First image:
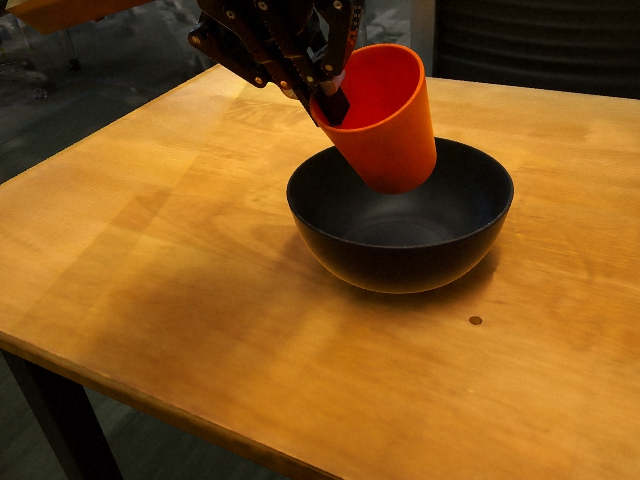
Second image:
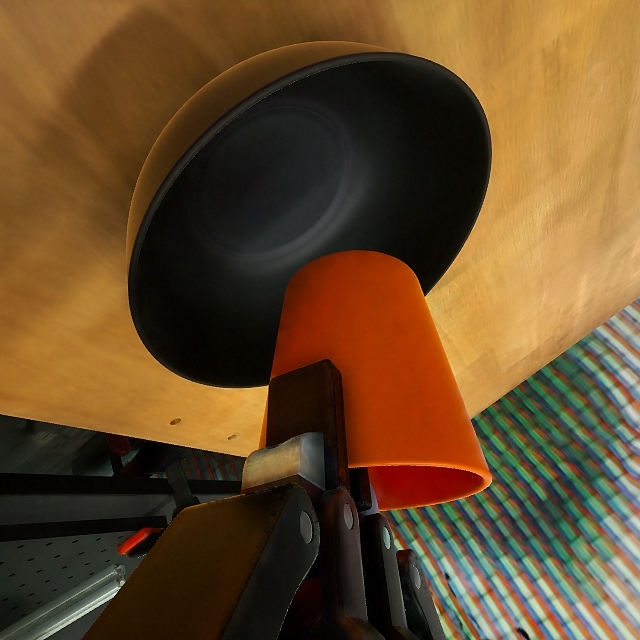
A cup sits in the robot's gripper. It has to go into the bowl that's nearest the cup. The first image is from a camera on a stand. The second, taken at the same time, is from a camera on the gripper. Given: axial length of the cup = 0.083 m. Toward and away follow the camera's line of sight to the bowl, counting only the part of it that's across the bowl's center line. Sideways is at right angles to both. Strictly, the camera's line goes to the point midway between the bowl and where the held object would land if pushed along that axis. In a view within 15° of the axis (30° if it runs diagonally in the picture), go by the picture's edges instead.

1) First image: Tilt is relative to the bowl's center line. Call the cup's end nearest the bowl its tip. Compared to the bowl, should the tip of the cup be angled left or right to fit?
Left.

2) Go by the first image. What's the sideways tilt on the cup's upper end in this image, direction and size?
Left, 16°

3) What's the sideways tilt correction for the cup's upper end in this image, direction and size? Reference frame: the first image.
Right, 16°

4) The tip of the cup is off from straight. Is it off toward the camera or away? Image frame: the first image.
away

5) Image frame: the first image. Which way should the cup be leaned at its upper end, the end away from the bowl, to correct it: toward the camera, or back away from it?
Back away from it

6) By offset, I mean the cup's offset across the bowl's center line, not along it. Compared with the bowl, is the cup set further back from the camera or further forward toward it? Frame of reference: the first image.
Further forward

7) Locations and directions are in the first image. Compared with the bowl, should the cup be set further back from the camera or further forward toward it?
Further back

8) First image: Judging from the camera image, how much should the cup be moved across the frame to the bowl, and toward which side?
1.9 mm toward the left
